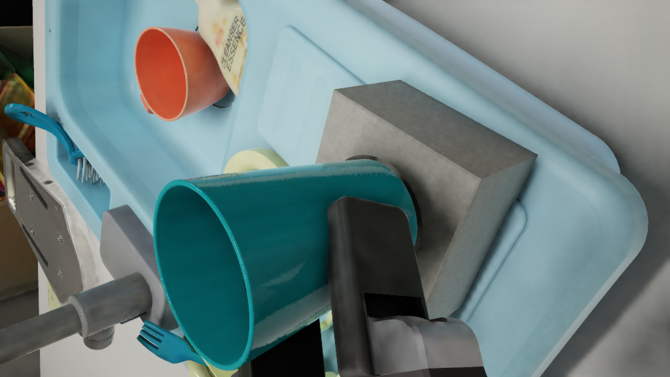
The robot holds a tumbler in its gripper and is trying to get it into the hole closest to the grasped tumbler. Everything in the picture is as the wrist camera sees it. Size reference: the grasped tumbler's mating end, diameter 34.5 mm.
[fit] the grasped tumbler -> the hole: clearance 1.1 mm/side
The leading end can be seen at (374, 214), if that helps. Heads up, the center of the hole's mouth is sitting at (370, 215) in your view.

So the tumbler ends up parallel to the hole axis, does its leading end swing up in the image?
yes
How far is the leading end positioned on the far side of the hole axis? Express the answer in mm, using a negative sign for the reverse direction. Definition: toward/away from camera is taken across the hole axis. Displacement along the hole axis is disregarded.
-10.3
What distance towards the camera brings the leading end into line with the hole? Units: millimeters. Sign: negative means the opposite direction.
-10.3
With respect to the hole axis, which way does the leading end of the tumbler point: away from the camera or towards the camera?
towards
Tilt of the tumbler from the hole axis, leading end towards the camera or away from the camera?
towards
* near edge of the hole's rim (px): (415, 197)
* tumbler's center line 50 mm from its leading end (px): (209, 271)
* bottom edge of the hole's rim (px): (394, 273)
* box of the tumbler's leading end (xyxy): [335, 158, 418, 269]
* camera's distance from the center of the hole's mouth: 16.0 cm
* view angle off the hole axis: 44 degrees
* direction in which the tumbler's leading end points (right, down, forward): [0.74, -0.21, 0.64]
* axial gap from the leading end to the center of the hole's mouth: 9.3 mm
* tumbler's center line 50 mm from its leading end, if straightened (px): (218, 277)
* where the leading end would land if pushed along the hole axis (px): (395, 205)
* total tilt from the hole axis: 4 degrees
